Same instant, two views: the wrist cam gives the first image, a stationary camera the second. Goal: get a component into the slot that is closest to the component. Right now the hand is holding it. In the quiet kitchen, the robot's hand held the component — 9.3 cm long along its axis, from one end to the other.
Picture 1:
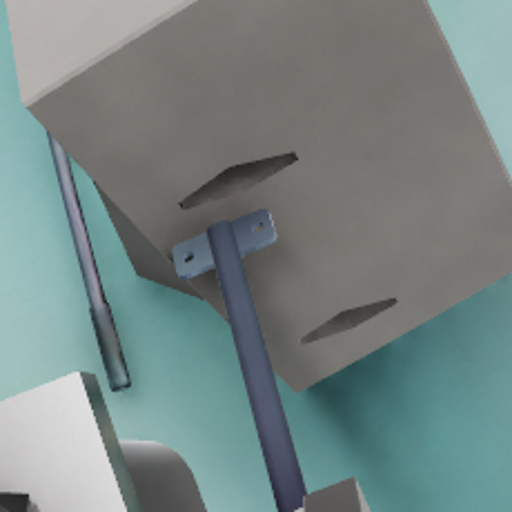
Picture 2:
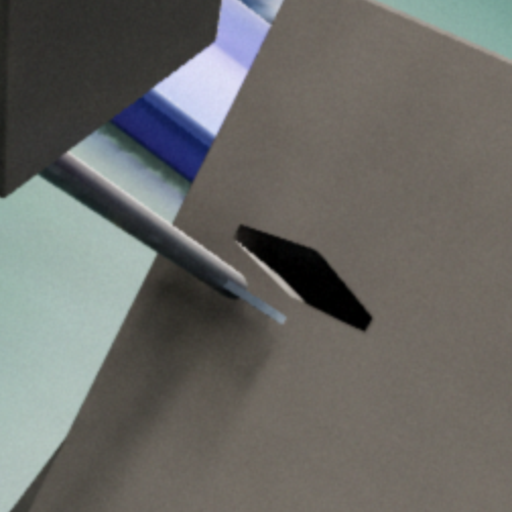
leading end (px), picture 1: (218, 227)
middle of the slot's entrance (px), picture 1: (237, 179)
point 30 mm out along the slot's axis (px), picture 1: (289, 308)
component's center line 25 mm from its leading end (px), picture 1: (248, 340)
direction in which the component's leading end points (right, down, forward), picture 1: [-0.21, -0.66, 0.73]
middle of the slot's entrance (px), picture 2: (303, 273)
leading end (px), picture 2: (231, 284)
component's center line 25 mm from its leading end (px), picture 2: (162, 237)
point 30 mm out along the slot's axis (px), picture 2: (246, 223)
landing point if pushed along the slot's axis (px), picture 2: (235, 287)
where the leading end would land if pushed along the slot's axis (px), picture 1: (215, 218)
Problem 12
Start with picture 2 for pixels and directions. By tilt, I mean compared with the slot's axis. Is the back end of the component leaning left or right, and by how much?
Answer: Left, 3°
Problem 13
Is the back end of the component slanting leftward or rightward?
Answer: It slants leftward.
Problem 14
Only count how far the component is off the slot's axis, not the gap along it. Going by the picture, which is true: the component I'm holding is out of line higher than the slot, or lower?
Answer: lower
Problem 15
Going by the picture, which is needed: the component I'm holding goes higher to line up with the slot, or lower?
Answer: higher
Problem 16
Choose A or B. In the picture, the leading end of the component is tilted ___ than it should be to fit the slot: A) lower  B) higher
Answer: A
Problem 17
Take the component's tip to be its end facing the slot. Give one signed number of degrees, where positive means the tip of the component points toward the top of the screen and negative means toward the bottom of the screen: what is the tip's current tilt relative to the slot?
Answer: -2
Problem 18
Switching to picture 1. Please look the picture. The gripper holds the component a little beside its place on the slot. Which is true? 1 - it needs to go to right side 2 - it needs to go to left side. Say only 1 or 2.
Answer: 1
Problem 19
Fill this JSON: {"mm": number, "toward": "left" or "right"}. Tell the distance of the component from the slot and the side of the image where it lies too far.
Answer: {"mm": 6, "toward": "left"}
